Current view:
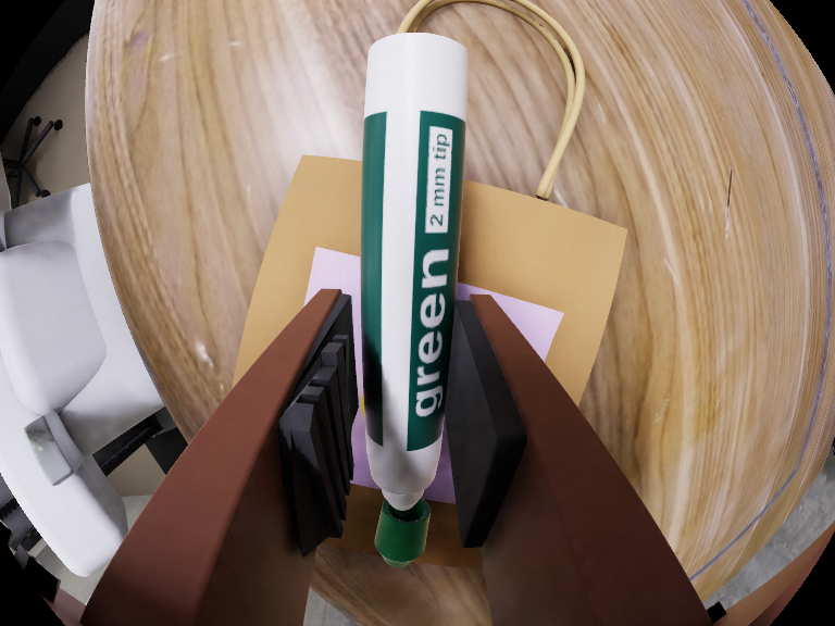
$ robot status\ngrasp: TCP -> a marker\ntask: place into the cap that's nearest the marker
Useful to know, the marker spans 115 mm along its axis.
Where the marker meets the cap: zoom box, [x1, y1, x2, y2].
[300, 410, 480, 590]
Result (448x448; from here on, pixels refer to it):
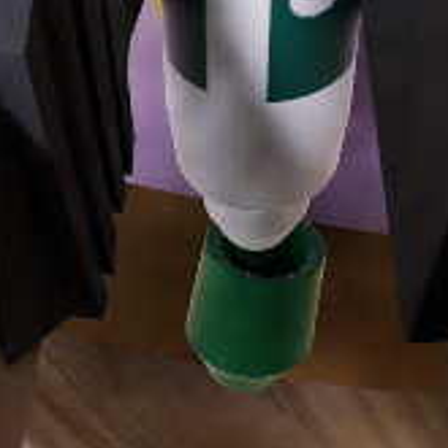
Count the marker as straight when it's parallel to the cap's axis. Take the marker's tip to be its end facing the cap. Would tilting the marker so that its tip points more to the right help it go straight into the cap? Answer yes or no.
no
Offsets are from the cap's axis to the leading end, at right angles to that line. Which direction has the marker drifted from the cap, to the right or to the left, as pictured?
It has drifted to the left.
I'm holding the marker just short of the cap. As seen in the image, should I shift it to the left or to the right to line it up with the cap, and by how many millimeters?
To the right, 1 mm
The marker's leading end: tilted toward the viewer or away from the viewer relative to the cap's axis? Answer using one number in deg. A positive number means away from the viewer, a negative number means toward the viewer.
12
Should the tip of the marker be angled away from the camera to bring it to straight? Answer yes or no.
no
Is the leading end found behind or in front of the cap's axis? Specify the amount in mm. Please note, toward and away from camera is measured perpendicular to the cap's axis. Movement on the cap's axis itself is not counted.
6 mm in front
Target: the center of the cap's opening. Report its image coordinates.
[265, 243]
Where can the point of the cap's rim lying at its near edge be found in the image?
[260, 275]
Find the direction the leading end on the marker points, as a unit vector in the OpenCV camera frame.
[-0.04, 0.94, 0.35]
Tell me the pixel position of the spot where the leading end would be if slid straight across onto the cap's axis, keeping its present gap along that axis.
[268, 228]
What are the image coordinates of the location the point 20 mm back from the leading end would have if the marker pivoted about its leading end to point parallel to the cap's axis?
[277, 136]
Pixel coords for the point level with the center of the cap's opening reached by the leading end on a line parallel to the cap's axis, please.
[252, 274]
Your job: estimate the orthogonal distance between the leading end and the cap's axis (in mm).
6
